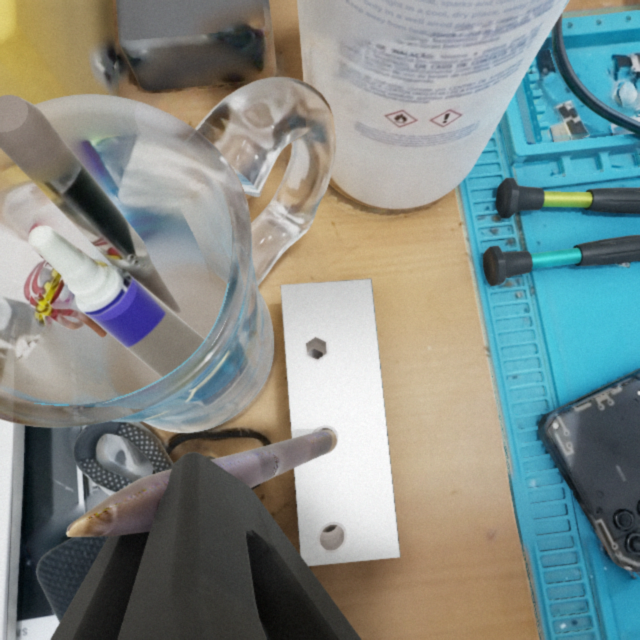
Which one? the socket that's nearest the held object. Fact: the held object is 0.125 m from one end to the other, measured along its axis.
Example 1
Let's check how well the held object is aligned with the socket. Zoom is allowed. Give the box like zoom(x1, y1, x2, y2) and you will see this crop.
zoom(270, 400, 370, 500)
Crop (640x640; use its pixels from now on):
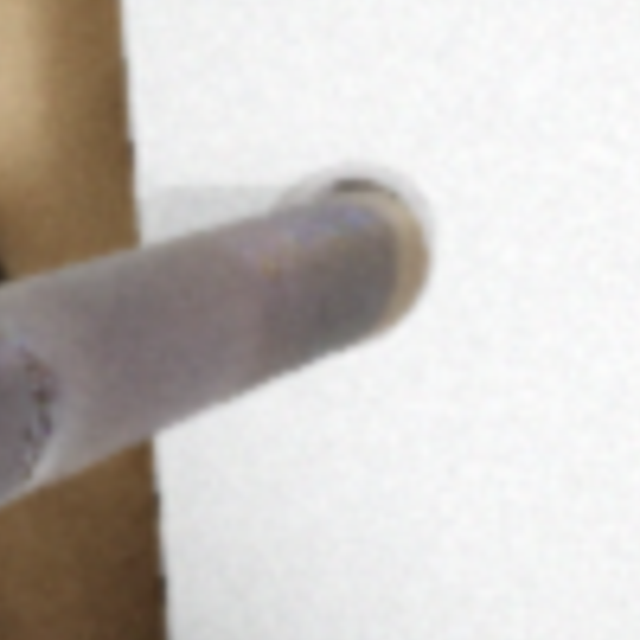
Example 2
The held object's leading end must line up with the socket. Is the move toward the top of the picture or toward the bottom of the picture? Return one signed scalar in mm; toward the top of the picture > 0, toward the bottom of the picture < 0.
0
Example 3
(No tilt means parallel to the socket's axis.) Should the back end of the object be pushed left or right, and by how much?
Right, 15°
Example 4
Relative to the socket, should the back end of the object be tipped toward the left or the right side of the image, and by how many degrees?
Toward the right side, 15 degrees
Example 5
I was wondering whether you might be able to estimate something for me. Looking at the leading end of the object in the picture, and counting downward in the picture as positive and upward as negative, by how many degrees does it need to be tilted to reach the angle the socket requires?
+3°
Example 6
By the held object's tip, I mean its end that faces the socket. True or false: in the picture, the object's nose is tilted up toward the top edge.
True
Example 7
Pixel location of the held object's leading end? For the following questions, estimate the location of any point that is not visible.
(362, 264)
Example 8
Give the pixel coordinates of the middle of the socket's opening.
(346, 256)
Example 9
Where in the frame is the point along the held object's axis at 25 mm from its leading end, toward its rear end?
(238, 309)
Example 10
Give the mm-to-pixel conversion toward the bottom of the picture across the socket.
18.4
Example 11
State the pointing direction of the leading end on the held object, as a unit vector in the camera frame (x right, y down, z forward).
[0.23, 0.14, 0.96]
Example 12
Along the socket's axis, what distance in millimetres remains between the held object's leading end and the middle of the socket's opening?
Unclear when looking along the axis: roughly 12 to 33 mm. A side view would help.
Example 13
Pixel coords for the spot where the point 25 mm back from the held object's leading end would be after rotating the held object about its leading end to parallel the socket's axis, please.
(388, 282)
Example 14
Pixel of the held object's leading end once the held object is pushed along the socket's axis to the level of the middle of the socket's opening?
(348, 254)
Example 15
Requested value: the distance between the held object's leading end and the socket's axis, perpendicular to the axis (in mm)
0
